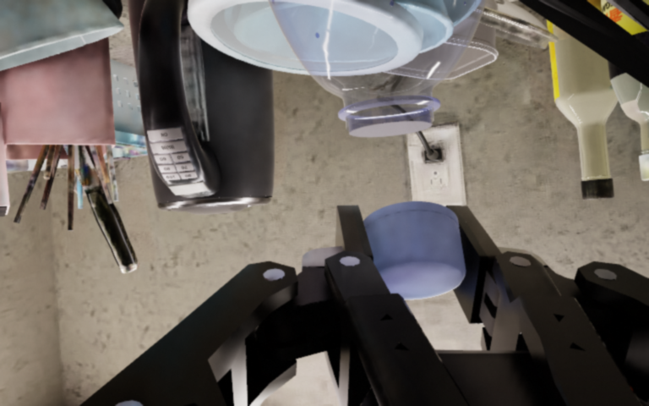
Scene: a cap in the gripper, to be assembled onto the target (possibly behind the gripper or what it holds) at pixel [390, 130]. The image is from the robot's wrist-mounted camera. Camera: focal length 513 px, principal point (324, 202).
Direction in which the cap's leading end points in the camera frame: [-0.02, -0.85, 0.53]
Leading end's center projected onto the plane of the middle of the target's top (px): (400, 132)
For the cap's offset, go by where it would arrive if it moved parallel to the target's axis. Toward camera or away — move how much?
5.9 mm toward the camera.
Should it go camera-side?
Yes.
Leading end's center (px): (408, 226)
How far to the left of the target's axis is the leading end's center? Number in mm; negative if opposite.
-3.0
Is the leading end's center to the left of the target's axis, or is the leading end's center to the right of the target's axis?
Right
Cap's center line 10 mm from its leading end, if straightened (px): (411, 259)
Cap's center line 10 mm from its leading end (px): (412, 255)
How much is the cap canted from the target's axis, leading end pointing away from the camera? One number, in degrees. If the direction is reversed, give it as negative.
30
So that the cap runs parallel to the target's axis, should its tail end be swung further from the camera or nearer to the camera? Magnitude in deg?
30° further
